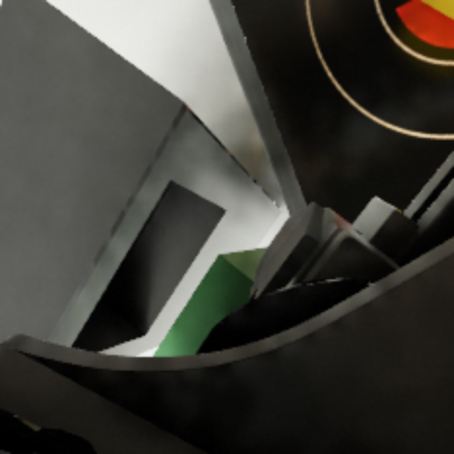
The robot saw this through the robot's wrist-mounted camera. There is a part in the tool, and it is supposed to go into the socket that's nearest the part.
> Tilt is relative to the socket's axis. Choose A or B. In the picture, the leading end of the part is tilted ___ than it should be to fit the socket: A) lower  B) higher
B
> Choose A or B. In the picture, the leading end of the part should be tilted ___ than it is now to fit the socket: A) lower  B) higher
A
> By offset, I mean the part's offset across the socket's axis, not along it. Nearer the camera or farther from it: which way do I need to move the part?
Nearer the camera.
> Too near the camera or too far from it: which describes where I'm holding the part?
Too far from it.
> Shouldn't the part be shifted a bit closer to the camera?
Yes
